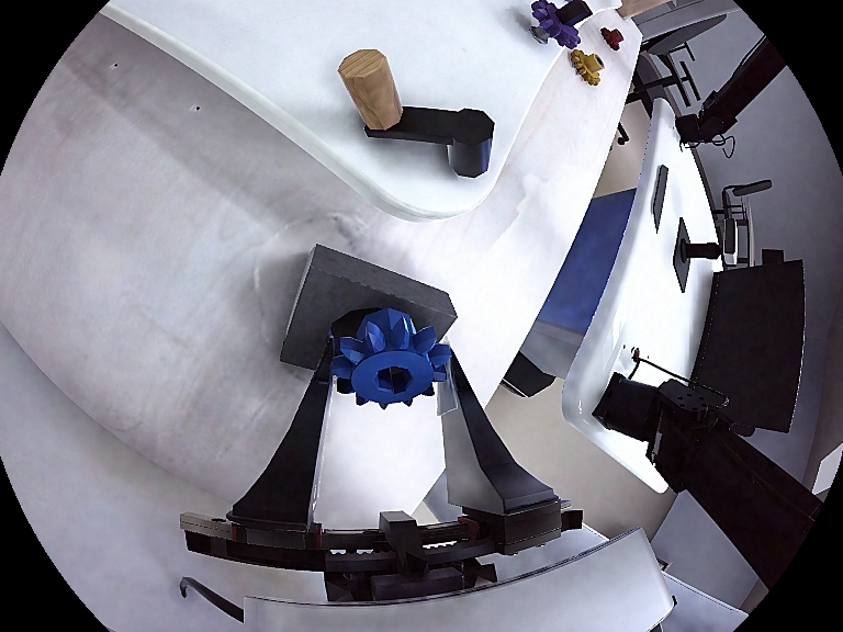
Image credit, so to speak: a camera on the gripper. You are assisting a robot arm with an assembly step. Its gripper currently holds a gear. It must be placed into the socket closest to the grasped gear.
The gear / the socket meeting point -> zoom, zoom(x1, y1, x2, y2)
zoom(280, 210, 500, 430)
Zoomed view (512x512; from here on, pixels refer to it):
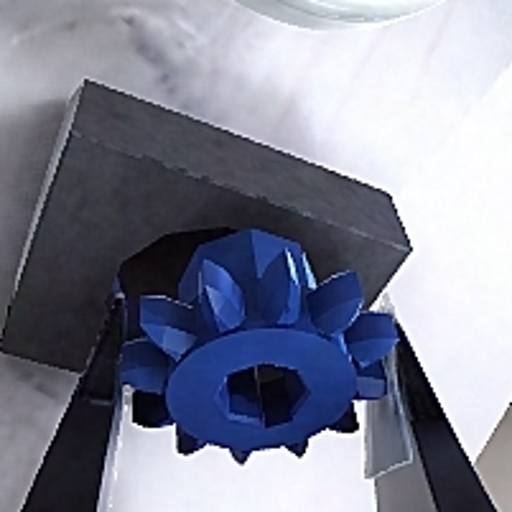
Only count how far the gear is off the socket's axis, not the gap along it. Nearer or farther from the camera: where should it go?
farther
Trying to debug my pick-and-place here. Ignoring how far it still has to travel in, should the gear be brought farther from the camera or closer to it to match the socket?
Farther
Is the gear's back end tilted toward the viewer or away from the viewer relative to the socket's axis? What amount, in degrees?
away, 1°
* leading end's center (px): [247, 281]
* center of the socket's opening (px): [209, 310]
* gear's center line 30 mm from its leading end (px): [262, 395]
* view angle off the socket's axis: 43°
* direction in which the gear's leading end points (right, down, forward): [-0.17, -0.63, 0.76]
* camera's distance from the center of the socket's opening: 15.9 cm
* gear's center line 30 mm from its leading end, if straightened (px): [261, 394]
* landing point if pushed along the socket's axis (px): [244, 262]
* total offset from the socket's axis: 15.6 mm
